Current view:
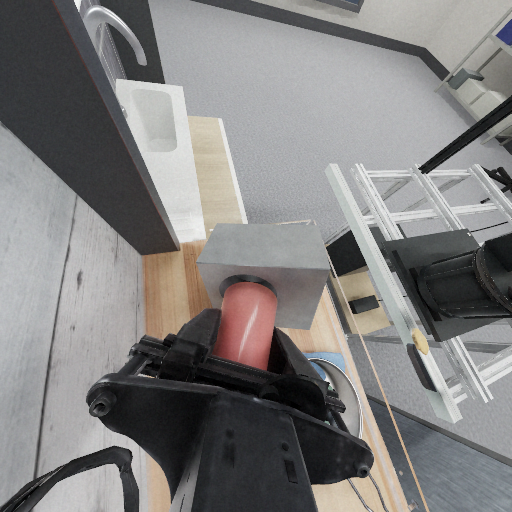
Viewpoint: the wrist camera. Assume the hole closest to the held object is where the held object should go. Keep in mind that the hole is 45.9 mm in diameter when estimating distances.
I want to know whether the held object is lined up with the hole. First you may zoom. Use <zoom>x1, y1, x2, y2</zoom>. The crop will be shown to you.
<zoom>190, 250, 350, 410</zoom>
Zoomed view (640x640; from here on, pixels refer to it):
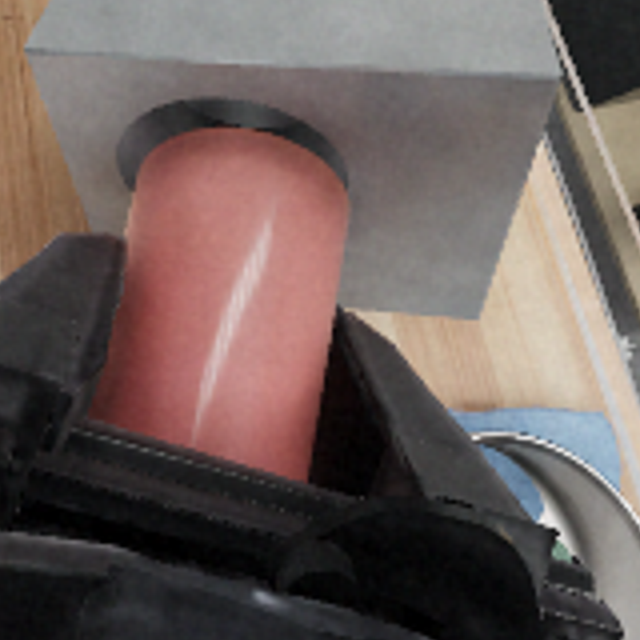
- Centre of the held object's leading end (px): (242, 201)
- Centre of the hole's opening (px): (231, 177)
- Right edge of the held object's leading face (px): (347, 221)
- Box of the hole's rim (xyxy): [117, 98, 348, 240]
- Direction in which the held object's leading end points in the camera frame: [0.13, -0.61, 0.78]
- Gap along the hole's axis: 2 mm
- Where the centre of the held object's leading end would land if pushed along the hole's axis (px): (243, 192)

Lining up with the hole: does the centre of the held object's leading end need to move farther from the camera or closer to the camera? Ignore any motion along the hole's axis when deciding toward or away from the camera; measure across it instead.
Closer

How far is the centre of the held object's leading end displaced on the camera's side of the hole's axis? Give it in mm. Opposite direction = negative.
-5

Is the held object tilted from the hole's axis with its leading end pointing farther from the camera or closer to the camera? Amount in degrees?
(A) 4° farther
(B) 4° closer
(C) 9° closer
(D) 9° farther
A

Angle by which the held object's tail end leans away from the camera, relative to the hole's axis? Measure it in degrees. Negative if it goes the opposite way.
-4

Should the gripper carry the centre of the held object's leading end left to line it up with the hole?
Yes
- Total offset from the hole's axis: 5 mm
